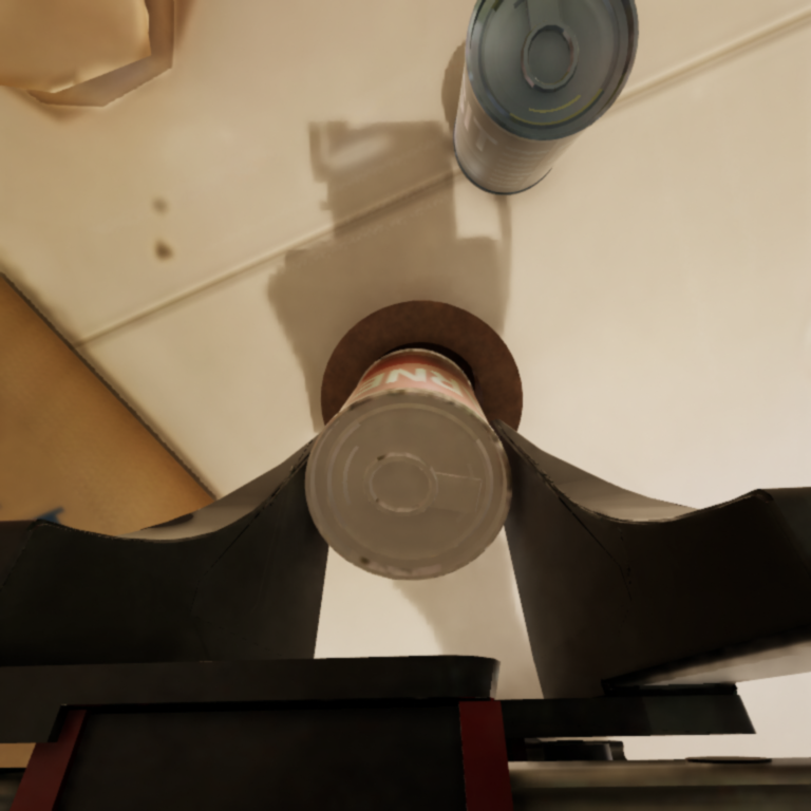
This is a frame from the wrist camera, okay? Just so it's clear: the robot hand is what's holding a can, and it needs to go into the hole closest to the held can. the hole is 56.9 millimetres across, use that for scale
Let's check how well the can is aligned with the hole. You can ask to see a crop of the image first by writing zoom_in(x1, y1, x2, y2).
zoom_in(300, 310, 540, 550)
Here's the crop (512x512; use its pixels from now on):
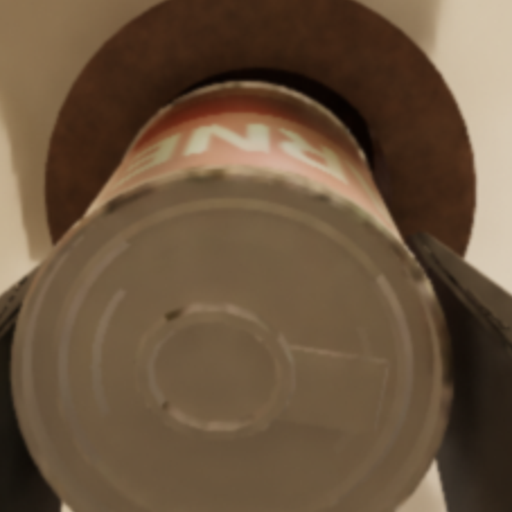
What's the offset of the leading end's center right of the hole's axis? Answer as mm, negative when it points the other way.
-2.6
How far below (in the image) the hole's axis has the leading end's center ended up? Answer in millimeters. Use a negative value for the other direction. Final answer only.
-0.1
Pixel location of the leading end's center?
(244, 212)
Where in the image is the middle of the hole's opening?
(257, 201)
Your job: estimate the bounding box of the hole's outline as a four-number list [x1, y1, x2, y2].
[125, 67, 391, 325]
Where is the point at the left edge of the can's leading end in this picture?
(113, 211)
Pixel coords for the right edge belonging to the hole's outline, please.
(391, 202)
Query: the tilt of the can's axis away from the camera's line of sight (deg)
14.9 degrees
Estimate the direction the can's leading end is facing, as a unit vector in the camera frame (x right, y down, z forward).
[0.04, -0.25, 0.97]
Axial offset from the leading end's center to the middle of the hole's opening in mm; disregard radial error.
Can't tell exactly from nearly end-on: about 0 to 15 mm. A side view would settle it.
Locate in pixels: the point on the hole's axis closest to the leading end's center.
(257, 213)
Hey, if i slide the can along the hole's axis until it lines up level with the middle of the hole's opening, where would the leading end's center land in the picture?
(245, 200)
